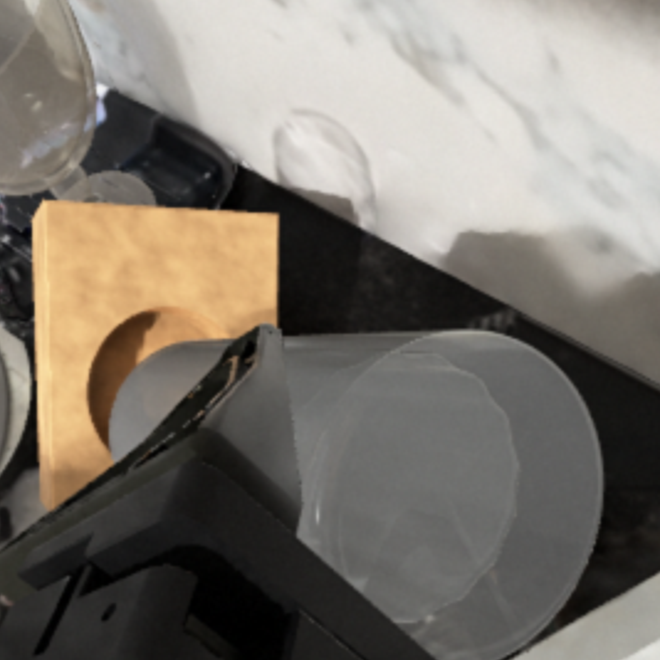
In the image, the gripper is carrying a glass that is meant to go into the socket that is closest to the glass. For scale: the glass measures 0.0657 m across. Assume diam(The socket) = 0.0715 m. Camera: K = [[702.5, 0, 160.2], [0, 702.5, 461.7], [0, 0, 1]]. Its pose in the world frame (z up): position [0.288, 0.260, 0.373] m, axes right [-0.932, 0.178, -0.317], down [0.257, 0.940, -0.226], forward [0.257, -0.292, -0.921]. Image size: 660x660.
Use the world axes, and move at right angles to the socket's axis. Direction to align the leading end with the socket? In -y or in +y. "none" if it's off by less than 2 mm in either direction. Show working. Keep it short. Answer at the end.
Move down in the image ≈ -13.3 mm, along [0.41, 0.88, -0.25]
Move away from the camera ≈ 1.7 mm, along [-0.78, 0.19, -0.60]
y: -13.3 × 0.88 + 1.7 × 0.19 = -11.4 mm
Final answer: -y
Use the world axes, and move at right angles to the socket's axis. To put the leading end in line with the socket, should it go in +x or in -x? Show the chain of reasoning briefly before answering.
Move down in the image ≈ -13.3 mm, along [0.41, 0.88, -0.25]
Move away from the camera ≈ 1.7 mm, along [-0.78, 0.19, -0.60]
x: -13.3 × 0.41 + 1.7 × -0.78 = -6.8 mm
Final answer: -x
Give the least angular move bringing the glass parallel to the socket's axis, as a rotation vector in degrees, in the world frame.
[1, 0, 1]
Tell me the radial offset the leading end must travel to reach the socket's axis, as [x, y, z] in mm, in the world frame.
[-6.8, -11.4, 2.2]
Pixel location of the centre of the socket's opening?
x=170, y=393
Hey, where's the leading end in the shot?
x=196, y=431
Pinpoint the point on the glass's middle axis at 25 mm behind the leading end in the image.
x=221, y=438
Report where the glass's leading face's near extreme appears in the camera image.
x=109, y=419
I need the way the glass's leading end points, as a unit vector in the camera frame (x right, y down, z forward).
[-0.28, -0.14, 0.95]
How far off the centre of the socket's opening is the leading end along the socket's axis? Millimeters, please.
Unclear from this far: probably 20 to 51 mm. A closer look would help.
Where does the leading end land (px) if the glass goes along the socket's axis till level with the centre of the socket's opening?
x=162, y=423
